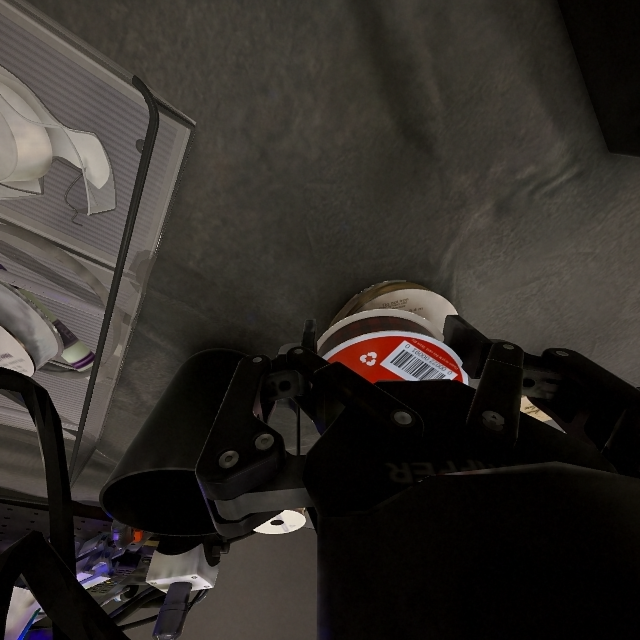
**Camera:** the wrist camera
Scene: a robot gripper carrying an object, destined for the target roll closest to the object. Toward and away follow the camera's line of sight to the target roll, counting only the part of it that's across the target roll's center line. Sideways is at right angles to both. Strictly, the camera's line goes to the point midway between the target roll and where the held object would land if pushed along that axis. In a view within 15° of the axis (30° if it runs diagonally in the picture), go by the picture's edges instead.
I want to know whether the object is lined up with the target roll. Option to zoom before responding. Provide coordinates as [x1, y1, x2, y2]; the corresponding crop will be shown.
[250, 260, 470, 480]
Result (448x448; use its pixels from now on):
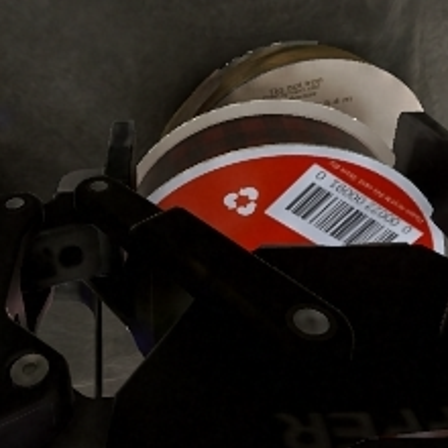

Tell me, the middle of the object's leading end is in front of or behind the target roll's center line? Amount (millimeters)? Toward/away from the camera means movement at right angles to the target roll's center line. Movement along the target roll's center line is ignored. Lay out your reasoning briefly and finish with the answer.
Leading end at (259, 227), target roll at (264, 184)
Gap along the axis ≈ 24.0 mm
Pushed straight on, it lands at (242, 184)
Its miss has a component of 8.3 px toward the viewer
Scale that way ≈ 1.94 px/mm
Offset = 8.3 / 1.94 = 4.3 mm
=> in front, 4.3 mm

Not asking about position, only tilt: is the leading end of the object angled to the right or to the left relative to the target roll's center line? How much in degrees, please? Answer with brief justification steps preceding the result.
Leading end at (259, 227)
10 mm back along its center line: (264, 247)
If it were straight, that would be at (267, 248)
The difference has a component of 1.9 px to the left
At about 3.04 px/mm, that's 1.9 / 3.04 = 0.6 mm
Its tail end leans asin(0.6 / 10) = 3° that way, so its leading end points to the right
=> right, 3°

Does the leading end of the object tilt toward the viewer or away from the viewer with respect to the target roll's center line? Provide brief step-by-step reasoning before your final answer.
If it were straight, the object would be seen about 47° from end-on
It's seen about 42° from end-on
Its tail end leans 47 - 42 = 5° toward the viewer, so its leading end points away from the viewer
=> away

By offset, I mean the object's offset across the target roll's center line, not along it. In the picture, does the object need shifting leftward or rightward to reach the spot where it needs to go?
It needs shifting rightward.

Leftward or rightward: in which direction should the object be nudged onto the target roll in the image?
Rightward

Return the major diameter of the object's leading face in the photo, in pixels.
293 px

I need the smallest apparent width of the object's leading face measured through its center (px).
223 px

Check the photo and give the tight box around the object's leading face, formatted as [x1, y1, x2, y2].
[116, 99, 408, 325]

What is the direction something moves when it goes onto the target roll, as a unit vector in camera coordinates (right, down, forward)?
[-0.07, -0.52, 0.85]

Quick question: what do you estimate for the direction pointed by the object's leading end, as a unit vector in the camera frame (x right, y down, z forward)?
[0.02, -0.47, 0.88]

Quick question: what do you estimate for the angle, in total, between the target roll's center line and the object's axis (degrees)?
6°
